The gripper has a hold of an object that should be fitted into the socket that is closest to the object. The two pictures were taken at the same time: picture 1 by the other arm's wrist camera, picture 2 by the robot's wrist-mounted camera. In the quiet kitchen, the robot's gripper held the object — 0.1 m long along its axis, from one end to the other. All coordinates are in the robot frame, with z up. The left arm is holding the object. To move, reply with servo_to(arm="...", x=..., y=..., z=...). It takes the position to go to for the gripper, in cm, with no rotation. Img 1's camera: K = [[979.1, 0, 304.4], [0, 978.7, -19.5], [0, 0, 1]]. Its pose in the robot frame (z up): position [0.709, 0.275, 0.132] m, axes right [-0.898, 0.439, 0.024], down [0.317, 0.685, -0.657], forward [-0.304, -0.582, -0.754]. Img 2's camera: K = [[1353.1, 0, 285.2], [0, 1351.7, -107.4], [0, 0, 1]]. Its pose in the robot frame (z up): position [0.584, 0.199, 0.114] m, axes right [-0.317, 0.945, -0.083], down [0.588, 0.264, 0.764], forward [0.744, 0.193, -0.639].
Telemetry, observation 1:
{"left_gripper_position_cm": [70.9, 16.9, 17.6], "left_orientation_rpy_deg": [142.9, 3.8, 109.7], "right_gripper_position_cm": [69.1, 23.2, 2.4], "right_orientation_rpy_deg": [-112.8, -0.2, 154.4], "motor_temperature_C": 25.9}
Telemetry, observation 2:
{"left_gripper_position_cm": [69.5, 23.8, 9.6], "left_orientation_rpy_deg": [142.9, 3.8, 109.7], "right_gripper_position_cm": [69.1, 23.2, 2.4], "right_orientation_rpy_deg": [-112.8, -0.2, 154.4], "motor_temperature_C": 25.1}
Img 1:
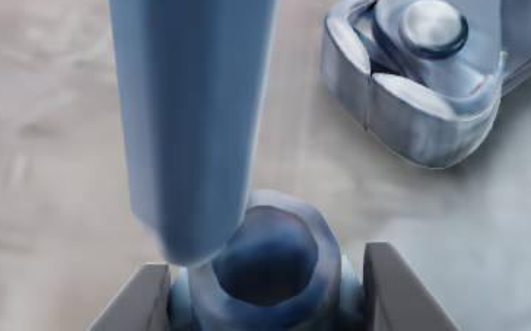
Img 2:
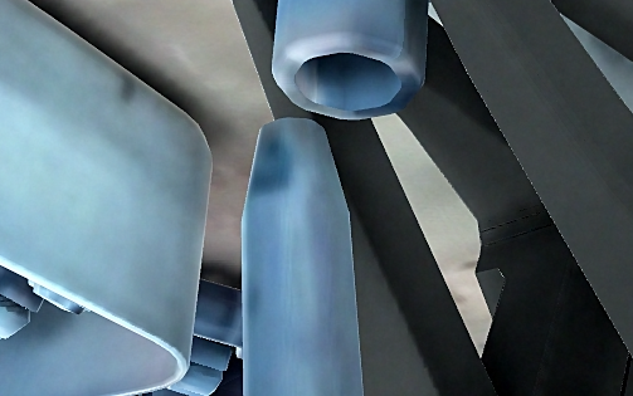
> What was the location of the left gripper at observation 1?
[70.9, 16.9, 17.6]
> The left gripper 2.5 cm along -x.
servo_to(arm="left", x=67.0, y=23.8, z=9.6)
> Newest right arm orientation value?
[-112.8, -0.2, 154.4]
